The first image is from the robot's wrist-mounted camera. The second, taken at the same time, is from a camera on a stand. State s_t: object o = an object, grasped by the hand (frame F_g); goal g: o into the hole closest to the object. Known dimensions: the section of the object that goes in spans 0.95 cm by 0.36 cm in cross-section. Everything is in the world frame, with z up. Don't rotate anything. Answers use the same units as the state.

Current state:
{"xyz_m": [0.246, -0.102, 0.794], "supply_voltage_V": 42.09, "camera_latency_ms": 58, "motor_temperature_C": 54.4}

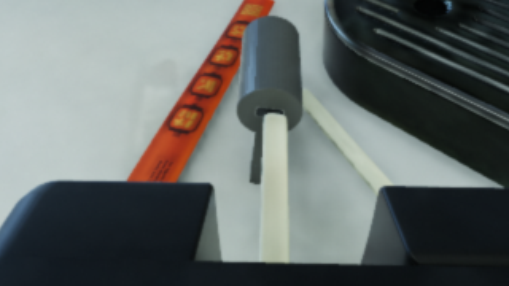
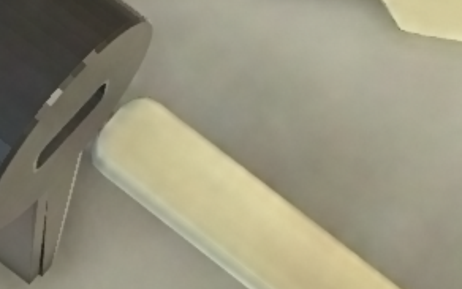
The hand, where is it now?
[0.246, -0.102, 0.794]
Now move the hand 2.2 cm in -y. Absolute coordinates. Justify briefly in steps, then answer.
Now at [0.246, -0.102, 0.794]
Move by [0.000, -0.022, 0.000]
x: 0.246 + 0.000 = 0.246
y: -0.102 - 0.022 = -0.124
z: 0.794 + 0.000 = 0.794
Final answer: [0.246, -0.124, 0.794]
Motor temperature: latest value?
54.4 C
